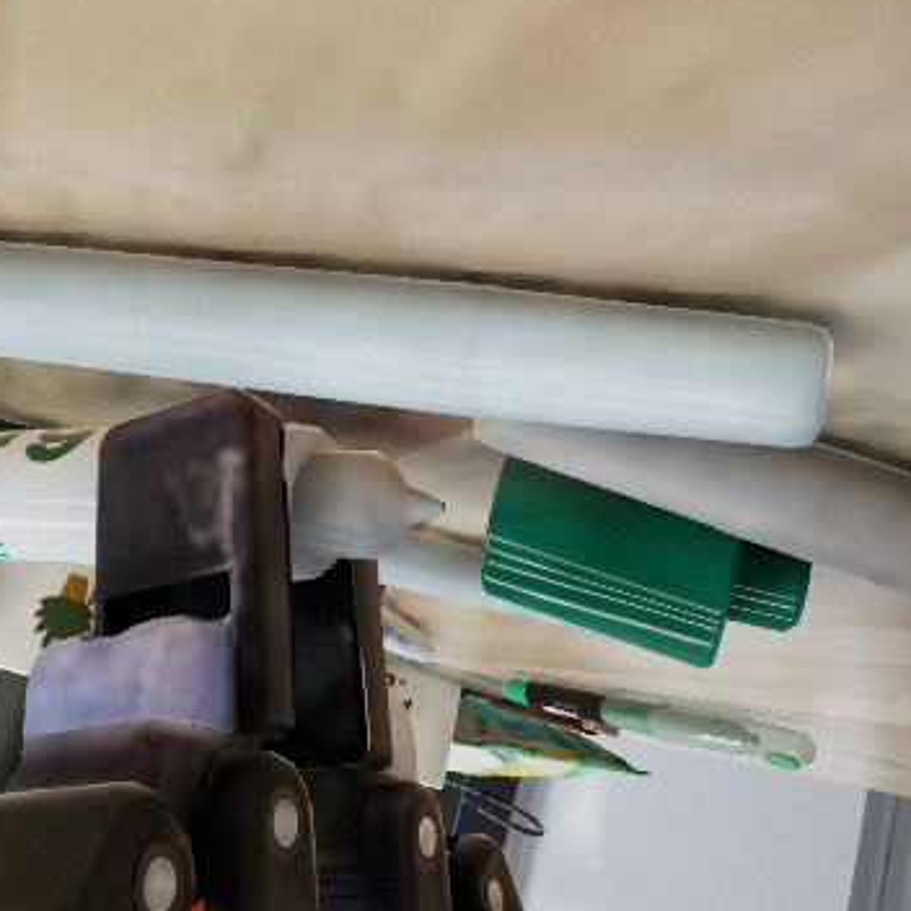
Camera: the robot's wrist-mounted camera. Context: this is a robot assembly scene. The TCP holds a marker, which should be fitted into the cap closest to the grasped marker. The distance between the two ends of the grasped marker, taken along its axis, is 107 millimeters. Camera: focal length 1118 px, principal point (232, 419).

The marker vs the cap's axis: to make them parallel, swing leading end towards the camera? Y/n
no

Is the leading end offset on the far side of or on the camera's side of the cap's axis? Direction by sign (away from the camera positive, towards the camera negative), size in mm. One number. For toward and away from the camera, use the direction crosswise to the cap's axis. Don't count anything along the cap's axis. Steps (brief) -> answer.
Leading end at (443, 506), cap at (500, 518)
Gap along the axis ≈ 6.0 mm
Pushed straight in, it lands at (500, 519)
Its miss has a component of 0.3 px away from the camera
Scale that way ≈ 1.37 px/mm
Offset = 0.3 / 1.37 = 0.2 mm
Final answer: 0.2

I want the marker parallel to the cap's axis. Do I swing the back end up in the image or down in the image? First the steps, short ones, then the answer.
Leading end at (443, 506)
50 mm back along its center line: (87, 500)
If it were straight, that would be at (41, 420)
The difference has a component of 71.2 px down in the image
At about 7.95 px/mm, that's 71.2 / 7.95 = 9.0 mm
Its back end leans asin(9.0 / 50) = 10° that way, so its leading end points up in the image
Final answer: up
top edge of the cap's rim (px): (514, 451)
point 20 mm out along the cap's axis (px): (318, 479)
